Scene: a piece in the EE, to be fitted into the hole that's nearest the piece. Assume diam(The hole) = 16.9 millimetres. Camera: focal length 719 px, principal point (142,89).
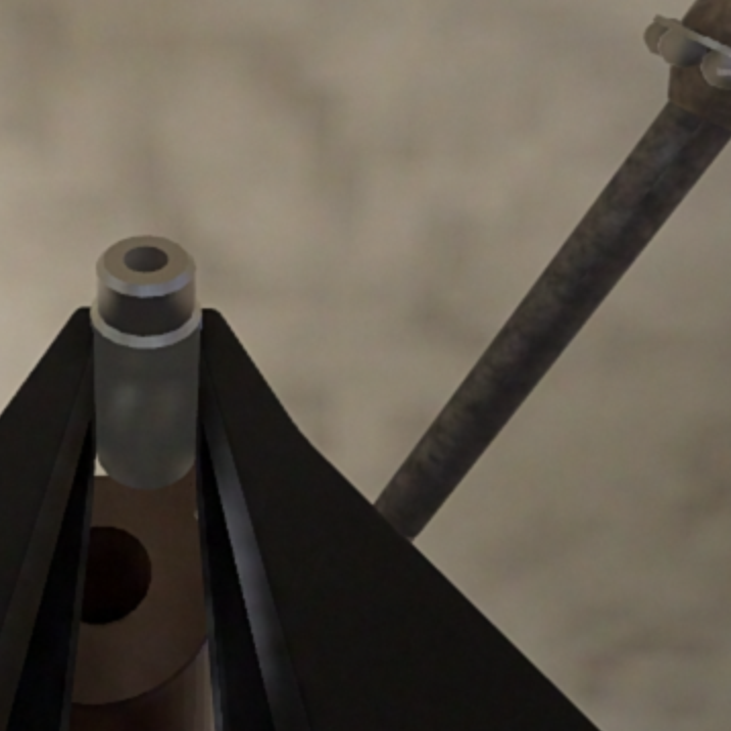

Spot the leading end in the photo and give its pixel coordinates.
(146,454)
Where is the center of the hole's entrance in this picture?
(100,571)
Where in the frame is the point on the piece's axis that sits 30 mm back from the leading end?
(145,284)
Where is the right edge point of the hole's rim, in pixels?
(152,568)
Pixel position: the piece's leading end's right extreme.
(193,452)
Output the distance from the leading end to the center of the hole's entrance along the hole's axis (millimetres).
28.8 mm
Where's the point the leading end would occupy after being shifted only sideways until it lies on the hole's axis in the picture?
(95,434)
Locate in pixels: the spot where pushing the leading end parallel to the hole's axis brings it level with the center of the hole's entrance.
(148,595)
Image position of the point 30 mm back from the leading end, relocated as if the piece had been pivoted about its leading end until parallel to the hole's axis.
(144,279)
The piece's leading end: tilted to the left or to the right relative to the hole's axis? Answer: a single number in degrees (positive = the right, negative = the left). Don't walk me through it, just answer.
0
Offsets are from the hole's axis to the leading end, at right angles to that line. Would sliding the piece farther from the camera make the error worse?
No
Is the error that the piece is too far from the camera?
No
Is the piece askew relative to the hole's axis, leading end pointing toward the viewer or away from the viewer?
Away
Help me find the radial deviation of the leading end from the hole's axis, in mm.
8.8 mm
